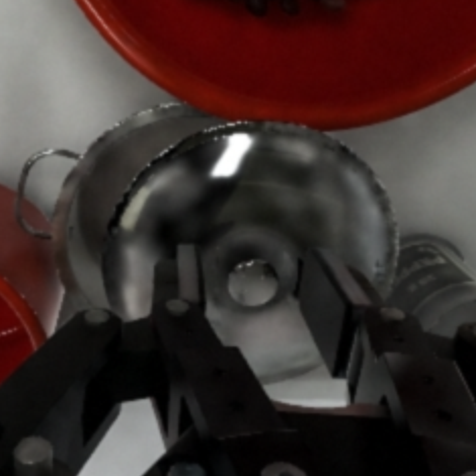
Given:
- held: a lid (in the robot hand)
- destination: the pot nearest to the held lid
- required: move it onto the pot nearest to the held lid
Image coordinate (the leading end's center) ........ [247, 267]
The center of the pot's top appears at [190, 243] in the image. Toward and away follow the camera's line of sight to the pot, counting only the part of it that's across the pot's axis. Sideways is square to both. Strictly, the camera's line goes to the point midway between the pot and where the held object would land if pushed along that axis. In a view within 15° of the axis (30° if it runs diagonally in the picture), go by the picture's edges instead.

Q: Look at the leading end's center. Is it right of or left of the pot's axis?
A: right
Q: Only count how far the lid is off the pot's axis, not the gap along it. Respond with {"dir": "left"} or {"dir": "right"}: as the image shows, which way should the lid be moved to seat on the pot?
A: {"dir": "left"}
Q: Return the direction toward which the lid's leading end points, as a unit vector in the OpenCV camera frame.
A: [0.03, -0.41, 0.91]
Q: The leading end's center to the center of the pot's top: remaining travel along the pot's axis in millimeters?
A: 21.8 mm
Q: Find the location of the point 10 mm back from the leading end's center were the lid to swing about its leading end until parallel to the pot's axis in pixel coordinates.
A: [253, 281]
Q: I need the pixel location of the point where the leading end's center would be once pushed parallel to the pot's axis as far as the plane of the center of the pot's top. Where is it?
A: [235, 241]
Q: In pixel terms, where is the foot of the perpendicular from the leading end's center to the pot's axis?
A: [196, 269]
